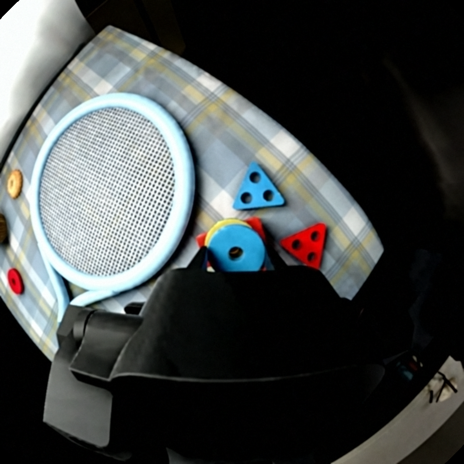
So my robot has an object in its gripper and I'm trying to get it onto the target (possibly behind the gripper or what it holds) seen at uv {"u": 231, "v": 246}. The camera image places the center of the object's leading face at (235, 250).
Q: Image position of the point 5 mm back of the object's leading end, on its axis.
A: (236, 253)
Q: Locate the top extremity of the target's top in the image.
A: (231, 219)
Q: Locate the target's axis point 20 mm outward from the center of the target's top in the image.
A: (232, 251)
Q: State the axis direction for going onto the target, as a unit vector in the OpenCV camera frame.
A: [-0.01, -0.10, 0.99]
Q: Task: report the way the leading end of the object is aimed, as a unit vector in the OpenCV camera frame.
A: [-0.01, -0.26, 0.97]
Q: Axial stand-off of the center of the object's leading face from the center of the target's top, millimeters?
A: Can't tell exactly from nearly end-on: probably 0 to 15 mm. A look from the side would help.
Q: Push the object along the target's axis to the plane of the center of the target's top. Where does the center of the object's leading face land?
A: (235, 249)
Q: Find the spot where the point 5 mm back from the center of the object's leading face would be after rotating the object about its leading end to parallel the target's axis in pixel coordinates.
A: (236, 252)
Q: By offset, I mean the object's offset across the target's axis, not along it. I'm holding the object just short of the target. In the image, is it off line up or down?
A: down
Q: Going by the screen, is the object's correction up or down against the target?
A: The correction is up on the screen.
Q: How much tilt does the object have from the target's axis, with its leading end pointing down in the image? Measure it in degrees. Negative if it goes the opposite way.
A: -9
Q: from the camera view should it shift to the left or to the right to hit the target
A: to the left
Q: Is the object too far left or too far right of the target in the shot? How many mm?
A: Right, 3.1 mm
